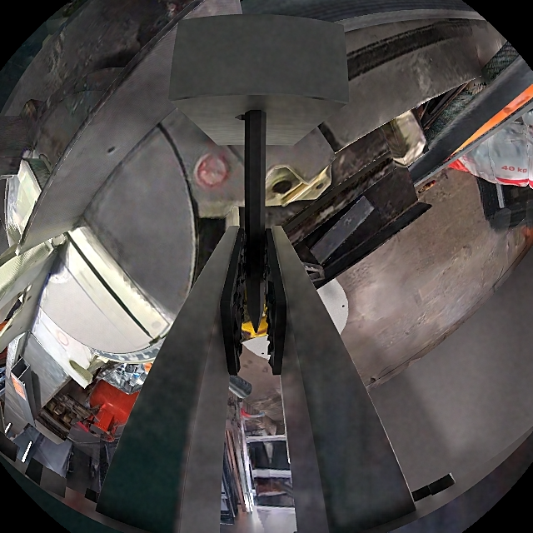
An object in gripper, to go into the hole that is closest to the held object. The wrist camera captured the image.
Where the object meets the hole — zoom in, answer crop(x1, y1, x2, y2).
crop(210, 80, 330, 200)
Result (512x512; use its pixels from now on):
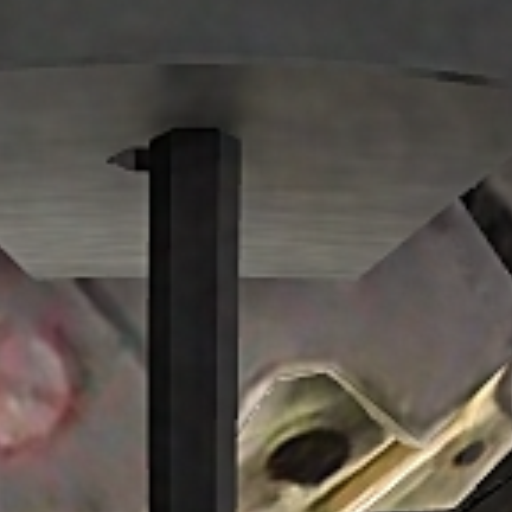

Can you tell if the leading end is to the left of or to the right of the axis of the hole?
right

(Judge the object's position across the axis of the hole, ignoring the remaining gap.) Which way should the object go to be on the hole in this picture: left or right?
left

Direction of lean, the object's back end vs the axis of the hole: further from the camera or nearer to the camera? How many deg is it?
1° further

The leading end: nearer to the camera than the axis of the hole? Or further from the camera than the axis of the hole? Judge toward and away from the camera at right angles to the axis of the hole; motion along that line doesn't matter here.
nearer

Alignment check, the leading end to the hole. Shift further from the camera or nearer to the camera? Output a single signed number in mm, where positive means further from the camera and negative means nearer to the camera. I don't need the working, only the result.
+8.9

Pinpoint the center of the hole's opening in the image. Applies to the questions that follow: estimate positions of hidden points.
[158, 160]

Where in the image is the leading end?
[195, 136]

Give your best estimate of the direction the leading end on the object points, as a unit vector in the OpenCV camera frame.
[0.01, -0.92, -0.39]

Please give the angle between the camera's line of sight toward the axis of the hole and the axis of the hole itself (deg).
74

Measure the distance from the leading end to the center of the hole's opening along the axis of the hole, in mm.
0.3

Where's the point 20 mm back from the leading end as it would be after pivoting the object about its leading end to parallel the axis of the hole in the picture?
[191, 355]

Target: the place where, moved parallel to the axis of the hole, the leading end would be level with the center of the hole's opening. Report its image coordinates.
[195, 133]

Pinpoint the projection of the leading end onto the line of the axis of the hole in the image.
[158, 162]
